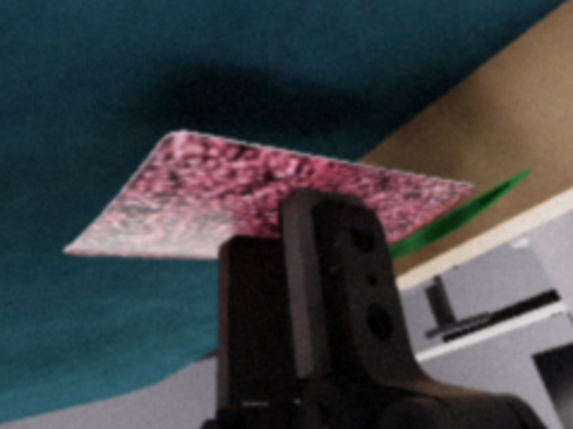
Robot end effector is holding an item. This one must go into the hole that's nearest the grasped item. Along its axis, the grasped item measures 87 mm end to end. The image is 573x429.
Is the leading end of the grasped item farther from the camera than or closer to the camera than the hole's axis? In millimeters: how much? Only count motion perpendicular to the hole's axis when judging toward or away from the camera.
Farther, 4.9 mm
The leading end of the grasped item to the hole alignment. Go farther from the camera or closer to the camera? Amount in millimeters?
Closer, 4.9 mm
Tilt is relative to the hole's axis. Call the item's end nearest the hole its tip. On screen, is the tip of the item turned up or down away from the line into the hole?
down
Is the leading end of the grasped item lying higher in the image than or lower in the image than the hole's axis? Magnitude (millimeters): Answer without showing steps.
Higher, 0.8 mm
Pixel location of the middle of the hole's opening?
(435, 231)
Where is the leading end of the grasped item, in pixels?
(405, 231)
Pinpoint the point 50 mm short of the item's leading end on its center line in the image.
(265, 219)
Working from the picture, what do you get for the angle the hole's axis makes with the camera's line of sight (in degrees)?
39°
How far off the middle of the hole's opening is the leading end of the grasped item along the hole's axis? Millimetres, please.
7.7 mm
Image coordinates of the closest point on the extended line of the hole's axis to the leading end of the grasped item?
(418, 232)
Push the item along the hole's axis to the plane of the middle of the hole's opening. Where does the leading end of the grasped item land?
(422, 229)
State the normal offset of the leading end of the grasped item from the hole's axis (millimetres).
5.0 mm
